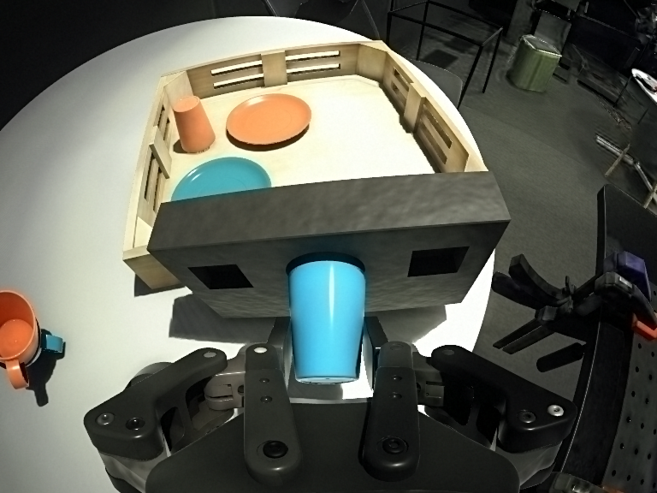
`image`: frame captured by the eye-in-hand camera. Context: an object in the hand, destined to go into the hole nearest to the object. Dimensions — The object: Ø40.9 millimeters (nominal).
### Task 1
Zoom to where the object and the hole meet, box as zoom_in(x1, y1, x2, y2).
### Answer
zoom_in(240, 220, 430, 410)
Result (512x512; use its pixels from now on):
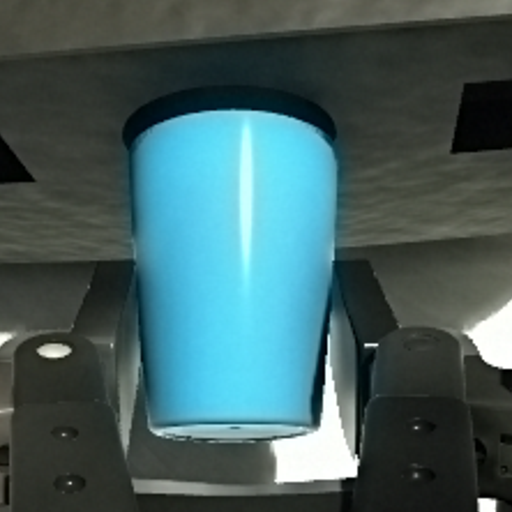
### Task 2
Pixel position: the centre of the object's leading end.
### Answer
[233, 157]
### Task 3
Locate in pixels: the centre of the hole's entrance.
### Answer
[229, 138]
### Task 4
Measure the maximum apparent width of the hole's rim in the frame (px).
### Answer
214
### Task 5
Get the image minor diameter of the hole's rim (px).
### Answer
97
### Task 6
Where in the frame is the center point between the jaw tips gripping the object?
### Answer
[234, 311]
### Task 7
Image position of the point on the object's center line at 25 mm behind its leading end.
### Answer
[234, 279]
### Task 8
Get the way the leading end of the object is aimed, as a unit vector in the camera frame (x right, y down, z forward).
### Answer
[-0.01, -0.86, 0.51]
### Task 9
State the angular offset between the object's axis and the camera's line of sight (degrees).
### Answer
65
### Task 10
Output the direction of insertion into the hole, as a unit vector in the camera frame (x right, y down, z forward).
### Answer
[-0.02, -0.85, 0.52]
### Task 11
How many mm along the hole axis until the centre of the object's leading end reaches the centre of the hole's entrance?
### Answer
2.9 mm
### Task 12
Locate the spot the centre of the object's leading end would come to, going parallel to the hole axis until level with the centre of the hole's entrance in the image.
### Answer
[233, 144]
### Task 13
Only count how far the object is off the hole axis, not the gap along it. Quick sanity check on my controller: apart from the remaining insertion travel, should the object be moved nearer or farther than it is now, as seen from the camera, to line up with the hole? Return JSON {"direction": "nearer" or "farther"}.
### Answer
{"direction": "nearer"}
